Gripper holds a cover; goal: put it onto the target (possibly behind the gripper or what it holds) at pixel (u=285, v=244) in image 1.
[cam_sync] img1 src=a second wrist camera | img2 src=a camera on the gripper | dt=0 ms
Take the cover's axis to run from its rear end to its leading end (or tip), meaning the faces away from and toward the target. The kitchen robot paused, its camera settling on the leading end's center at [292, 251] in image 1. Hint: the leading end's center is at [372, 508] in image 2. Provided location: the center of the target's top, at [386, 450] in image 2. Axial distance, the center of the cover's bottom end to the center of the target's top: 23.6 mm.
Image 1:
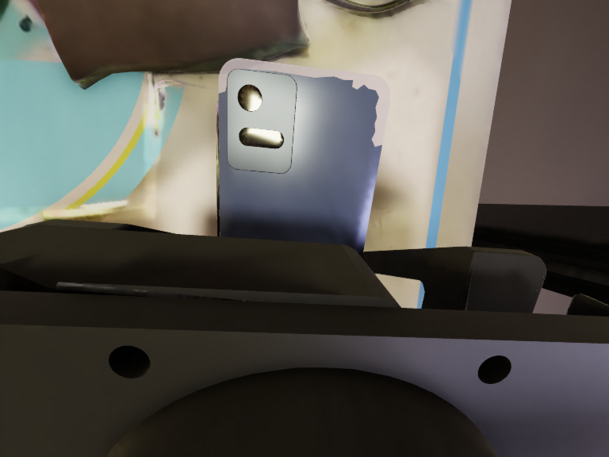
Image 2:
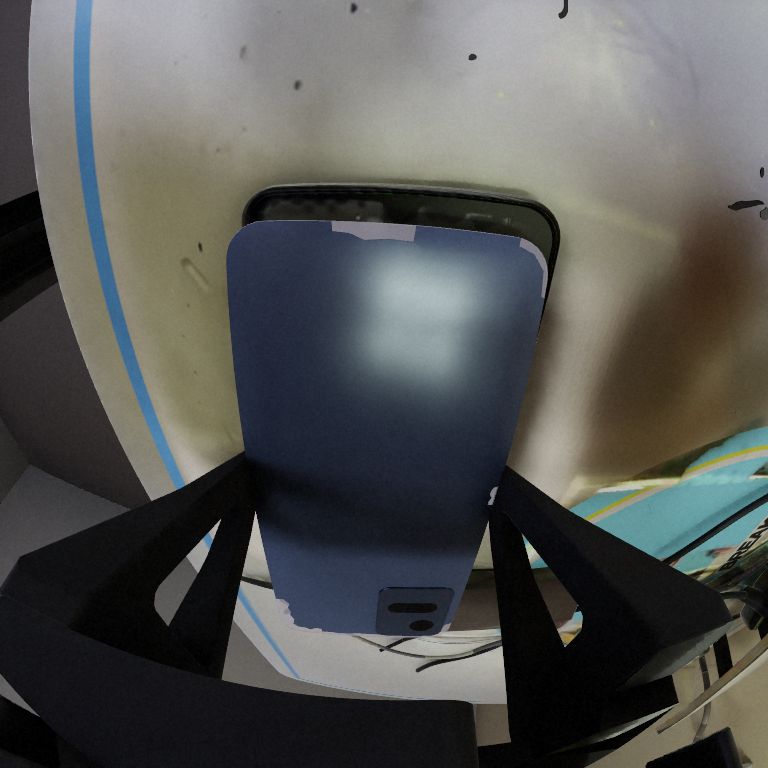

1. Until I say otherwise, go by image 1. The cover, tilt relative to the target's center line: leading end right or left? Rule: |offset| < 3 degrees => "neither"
Right
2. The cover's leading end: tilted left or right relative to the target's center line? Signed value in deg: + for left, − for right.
-8
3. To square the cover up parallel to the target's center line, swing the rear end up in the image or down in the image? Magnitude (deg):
Up, 10 degrees
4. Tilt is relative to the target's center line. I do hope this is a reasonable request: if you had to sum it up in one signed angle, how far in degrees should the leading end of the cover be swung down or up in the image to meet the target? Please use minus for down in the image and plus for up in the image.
-10°
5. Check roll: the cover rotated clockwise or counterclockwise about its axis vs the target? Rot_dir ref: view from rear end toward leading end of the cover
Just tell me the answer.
Clockwise
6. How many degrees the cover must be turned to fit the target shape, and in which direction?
2° counterclockwise
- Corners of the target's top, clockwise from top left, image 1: [215, 88], [355, 106], [340, 366], [216, 380]
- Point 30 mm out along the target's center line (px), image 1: [293, 255]
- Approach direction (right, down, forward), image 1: [-0.20, -0.12, 0.97]
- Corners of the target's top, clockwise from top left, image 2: [234, 188], [568, 204], [462, 572], [305, 551]
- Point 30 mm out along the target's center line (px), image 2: [371, 525]
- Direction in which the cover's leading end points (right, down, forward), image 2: [0.00, -0.44, 0.90]
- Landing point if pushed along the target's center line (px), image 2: [384, 451]
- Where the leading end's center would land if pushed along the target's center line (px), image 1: [286, 243]
